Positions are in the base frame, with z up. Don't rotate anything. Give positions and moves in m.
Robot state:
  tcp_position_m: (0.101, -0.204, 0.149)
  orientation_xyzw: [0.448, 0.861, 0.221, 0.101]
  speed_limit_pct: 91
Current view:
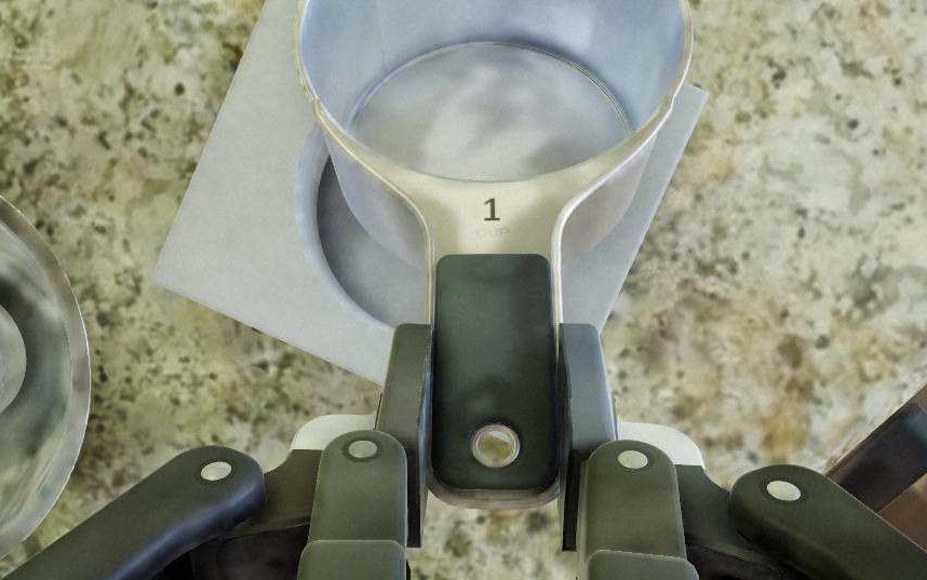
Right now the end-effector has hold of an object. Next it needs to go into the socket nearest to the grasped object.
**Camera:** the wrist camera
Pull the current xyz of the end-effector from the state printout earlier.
(0.101, -0.204, 0.149)
